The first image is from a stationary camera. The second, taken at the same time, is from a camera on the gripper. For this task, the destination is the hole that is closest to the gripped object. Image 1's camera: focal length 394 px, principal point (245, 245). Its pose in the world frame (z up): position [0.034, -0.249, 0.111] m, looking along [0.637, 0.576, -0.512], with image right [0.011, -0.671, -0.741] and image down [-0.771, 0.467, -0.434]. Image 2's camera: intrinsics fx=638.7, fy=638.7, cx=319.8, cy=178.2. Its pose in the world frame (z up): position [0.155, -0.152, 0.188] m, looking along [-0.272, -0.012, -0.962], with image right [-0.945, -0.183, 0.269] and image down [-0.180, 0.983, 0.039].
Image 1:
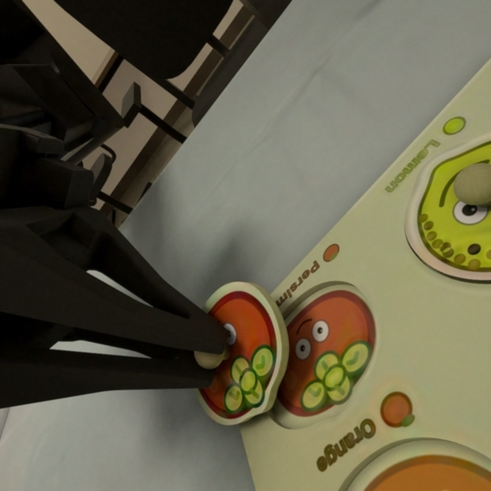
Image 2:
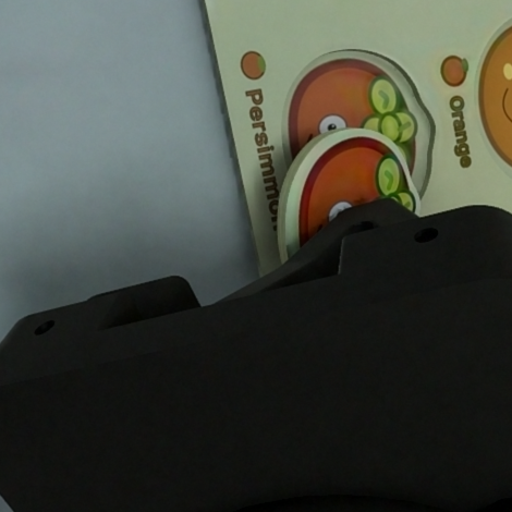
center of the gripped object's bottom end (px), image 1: (237, 351)
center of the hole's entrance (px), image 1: (310, 350)
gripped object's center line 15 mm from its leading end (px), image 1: (205, 355)
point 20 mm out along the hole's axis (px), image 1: (269, 331)
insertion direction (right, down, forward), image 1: [0.74, 0.43, 0.51]
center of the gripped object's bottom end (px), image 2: (348, 222)
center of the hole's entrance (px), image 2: (358, 141)
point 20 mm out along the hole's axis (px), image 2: (383, 139)
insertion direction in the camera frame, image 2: [-0.27, -0.04, 0.96]
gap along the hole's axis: 13.5 mm
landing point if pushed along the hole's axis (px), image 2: (334, 217)
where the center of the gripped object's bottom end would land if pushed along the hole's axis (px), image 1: (263, 361)
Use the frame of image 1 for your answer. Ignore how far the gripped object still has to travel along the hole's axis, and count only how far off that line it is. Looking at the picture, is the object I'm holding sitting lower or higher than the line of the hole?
lower
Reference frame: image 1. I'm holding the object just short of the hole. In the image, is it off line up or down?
down
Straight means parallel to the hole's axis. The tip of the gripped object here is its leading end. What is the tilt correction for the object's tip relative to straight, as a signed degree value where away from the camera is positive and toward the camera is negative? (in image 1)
-10.7°
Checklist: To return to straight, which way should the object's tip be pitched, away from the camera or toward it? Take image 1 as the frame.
The tip should be pitched 10.7° toward the camera.
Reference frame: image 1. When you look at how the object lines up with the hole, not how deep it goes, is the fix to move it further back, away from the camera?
No
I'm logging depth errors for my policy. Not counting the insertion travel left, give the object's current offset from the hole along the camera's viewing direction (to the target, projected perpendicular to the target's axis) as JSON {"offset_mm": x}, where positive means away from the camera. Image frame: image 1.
{"offset_mm": 21.5}
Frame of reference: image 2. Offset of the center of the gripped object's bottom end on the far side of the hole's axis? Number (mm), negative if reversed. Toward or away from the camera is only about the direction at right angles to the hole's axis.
-4.4
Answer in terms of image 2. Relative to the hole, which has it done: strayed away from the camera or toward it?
toward
